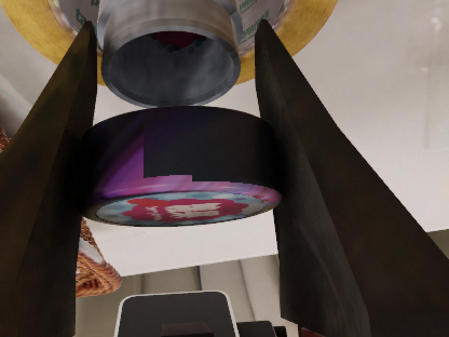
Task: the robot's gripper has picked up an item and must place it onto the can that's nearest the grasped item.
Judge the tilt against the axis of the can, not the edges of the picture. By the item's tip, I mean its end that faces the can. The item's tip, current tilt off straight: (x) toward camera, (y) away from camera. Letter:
x
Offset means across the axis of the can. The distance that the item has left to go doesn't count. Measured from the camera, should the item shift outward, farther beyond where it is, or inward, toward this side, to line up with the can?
Inward
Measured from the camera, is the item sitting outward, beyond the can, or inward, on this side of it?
Outward
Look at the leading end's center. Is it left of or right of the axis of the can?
right
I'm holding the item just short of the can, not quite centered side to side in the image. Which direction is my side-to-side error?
Rightward.
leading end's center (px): [179, 142]
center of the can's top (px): [171, 73]
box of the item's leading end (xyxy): [81, 104, 274, 168]
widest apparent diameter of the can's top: 140 px
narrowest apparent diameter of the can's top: 85 px
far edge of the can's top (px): [173, 110]
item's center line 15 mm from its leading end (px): [181, 201]
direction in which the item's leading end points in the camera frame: [-0.06, -0.87, 0.48]
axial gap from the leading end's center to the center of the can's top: 21.7 mm
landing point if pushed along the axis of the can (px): [177, 75]
